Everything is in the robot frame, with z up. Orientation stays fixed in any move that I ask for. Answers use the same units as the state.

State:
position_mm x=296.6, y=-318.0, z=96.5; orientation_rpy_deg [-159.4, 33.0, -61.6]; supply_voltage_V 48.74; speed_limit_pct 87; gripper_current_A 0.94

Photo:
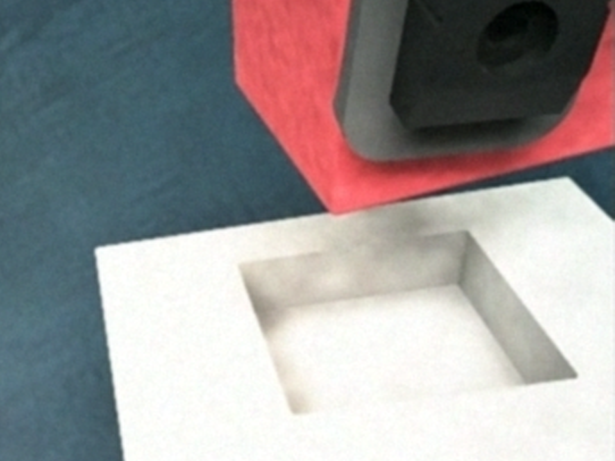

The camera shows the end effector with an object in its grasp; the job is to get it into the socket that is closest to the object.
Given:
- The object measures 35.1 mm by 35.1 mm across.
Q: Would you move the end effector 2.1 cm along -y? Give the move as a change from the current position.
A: x=0.0, y=-21.0, z=0.0
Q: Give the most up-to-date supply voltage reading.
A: 48.74 V
